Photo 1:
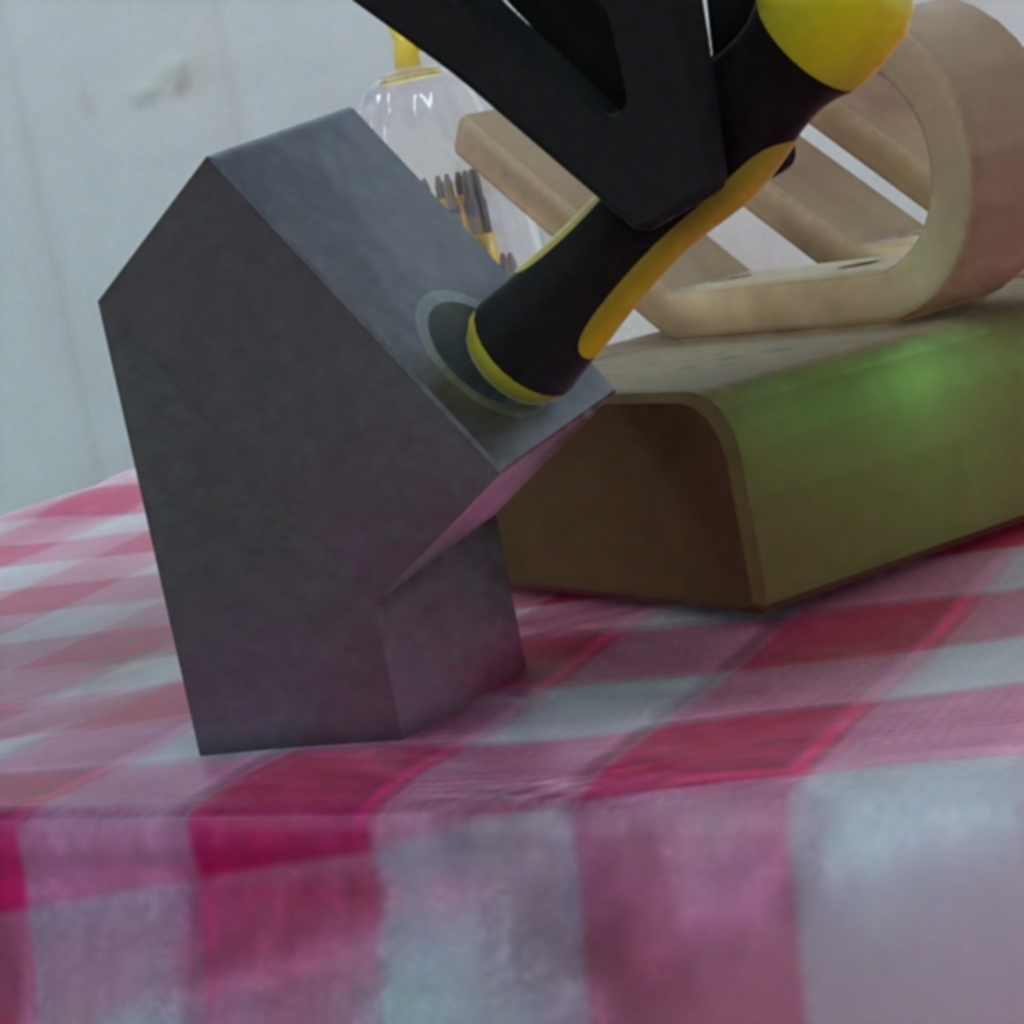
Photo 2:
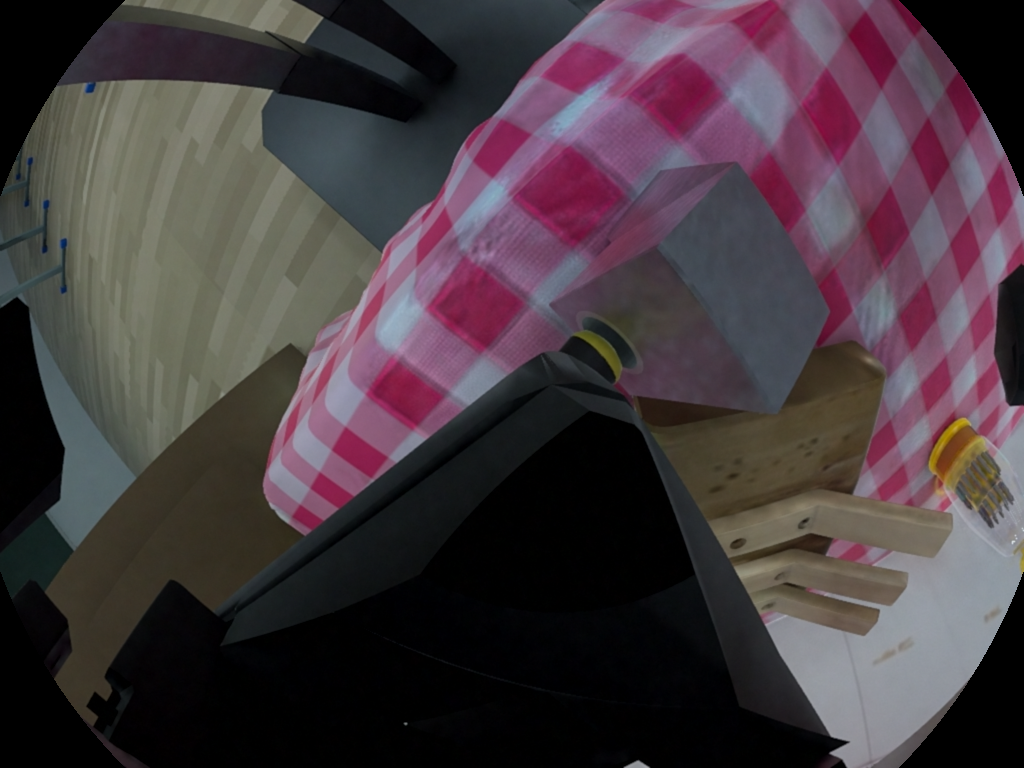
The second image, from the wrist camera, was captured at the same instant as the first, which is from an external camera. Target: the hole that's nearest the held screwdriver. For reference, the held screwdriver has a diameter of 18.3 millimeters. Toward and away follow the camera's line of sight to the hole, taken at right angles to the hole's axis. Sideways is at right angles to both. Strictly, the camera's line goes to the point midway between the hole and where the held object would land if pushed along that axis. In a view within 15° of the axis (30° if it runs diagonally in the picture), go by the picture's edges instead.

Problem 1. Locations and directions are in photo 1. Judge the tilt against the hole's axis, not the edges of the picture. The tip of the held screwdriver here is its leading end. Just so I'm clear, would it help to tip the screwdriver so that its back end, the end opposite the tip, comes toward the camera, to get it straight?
No

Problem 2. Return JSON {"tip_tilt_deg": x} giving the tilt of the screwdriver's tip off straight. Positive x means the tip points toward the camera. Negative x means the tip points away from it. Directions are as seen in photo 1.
{"tip_tilt_deg": -3}

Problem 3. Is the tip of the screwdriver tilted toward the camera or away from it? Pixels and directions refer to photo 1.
away

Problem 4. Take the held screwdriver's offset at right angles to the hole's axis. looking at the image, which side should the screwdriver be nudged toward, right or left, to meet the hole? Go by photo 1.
left

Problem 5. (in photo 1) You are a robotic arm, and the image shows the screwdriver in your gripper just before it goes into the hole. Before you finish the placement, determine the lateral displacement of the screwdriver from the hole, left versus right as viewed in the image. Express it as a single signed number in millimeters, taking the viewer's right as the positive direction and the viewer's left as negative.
+4 mm

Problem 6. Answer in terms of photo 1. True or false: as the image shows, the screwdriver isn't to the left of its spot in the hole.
True
